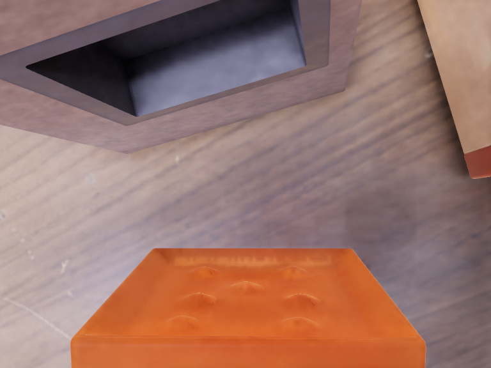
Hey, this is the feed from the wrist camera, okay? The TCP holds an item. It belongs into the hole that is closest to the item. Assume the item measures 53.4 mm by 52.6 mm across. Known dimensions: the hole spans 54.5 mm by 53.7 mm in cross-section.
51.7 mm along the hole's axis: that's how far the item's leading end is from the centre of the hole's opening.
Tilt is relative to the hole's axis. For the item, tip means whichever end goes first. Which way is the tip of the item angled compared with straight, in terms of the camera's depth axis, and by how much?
Toward the camera, 12.1°
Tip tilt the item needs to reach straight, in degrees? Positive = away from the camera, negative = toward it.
+12.1°
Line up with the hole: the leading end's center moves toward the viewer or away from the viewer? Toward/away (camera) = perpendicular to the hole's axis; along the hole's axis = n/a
away
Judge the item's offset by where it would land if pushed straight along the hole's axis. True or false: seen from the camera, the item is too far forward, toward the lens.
True
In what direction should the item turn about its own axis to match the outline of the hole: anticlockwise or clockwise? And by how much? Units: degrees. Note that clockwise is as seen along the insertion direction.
7.1° anticlockwise
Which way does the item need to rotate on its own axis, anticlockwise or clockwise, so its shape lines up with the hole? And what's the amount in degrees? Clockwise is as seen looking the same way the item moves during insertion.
7.1° anticlockwise
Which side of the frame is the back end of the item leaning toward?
Left
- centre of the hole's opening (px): (193, 66)
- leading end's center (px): (249, 280)
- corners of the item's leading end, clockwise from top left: (151, 246), (353, 247), (429, 341), (66, 338)
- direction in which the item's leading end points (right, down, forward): [-0.01, -0.99, -0.12]
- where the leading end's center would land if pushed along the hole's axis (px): (191, 44)
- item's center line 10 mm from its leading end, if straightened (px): (261, 328)
